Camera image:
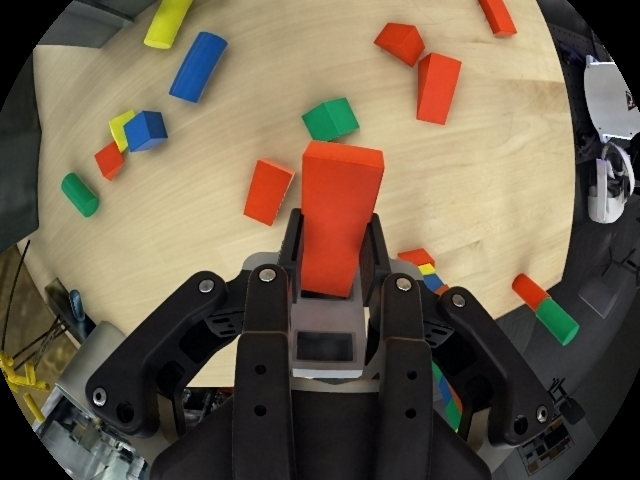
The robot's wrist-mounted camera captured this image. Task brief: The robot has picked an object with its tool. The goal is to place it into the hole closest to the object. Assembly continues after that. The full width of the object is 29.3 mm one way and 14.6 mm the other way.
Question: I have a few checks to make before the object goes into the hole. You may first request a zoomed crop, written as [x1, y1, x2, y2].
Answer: [220, 150, 440, 370]
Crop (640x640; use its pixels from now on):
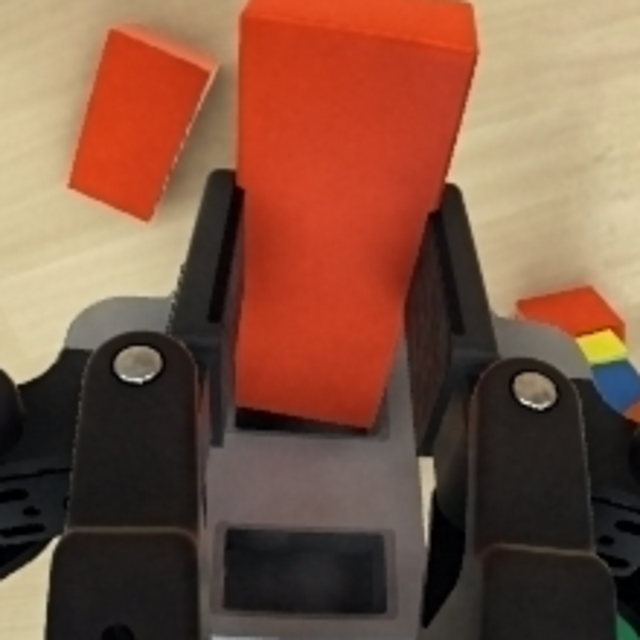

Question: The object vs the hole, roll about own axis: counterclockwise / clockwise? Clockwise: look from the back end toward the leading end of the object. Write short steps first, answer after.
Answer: Across its leading end, its midline runs from (241, 379) to (375, 401)
Matched to the hole, that would run from (240, 387) to (375, 393)
So it's rolled about 8° clockwise
Answer: Clockwise

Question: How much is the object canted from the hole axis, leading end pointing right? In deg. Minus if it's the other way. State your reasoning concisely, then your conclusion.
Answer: Leading end at (308, 390)
50 mm back along its center line: (333, 222)
If it were straight, that would be at (338, 229)
The difference has a component of 5.8 px left
At about 6.25 px/mm, that's 5.8 / 6.25 = 0.9 mm
Its back end leans asin(0.9 / 50) = 1° that way, so its leading end points right
Answer: 1

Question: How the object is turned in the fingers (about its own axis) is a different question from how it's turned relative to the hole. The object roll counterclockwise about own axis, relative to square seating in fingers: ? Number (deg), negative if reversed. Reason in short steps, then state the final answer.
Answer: Across its leading end, its midline runs from (241, 379) to (375, 401)
Square in the fingers, that would run from (240, 385) to (375, 395)
So it's rolled about 7° clockwise
Answer: -7

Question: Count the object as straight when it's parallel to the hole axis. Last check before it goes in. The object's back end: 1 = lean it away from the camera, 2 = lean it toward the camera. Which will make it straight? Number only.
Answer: 2

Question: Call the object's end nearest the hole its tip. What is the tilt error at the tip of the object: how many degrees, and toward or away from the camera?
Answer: 2° toward the camera
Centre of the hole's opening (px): (307, 399)
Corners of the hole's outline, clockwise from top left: (238, 362), (376, 370), (380, 436), (232, 428)
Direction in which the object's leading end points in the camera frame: [-0.06, 0.68, 0.73]
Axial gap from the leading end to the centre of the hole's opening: 3.4 mm
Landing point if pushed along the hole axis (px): (306, 398)
